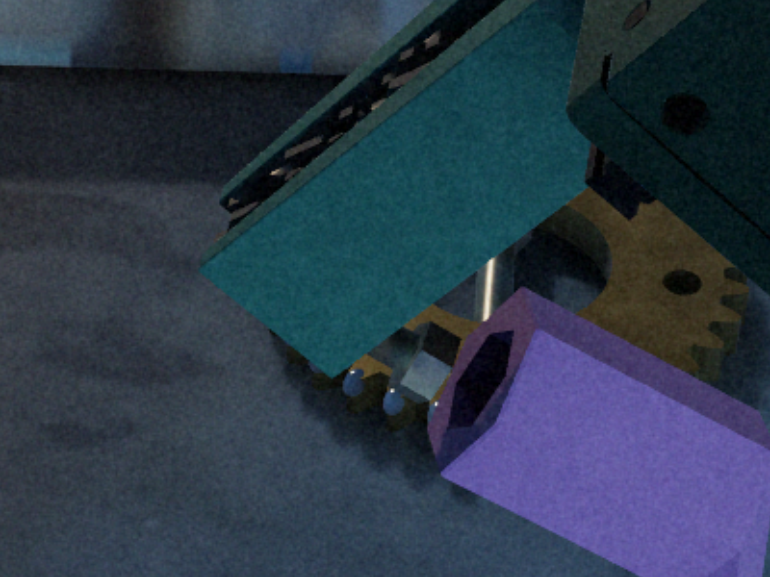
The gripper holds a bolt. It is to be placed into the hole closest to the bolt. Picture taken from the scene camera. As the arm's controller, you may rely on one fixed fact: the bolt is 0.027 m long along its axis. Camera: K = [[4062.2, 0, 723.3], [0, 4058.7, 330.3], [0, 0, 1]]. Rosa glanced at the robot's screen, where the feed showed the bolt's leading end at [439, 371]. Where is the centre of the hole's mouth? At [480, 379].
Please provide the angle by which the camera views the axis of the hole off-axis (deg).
71°

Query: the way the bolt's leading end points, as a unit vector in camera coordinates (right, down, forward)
[0.83, 0.48, 0.29]

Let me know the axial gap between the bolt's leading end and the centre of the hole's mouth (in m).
0.005 m

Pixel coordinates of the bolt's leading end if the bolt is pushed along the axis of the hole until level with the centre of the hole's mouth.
[470, 386]

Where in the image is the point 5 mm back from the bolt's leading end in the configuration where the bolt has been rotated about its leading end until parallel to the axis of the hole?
[409, 355]

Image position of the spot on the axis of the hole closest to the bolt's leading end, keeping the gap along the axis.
[449, 363]

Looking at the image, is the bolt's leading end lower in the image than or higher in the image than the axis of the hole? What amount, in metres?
Lower, 0.002 m

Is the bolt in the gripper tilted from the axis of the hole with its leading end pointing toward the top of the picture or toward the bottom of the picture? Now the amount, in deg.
Down, 2°

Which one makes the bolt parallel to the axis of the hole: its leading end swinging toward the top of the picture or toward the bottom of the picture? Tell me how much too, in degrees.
Up, 2°

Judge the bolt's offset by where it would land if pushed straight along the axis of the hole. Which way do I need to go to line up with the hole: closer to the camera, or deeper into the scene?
Closer to the camera.

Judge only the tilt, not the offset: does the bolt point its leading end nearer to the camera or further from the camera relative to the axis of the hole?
Nearer

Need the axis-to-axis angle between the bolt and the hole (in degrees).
5°
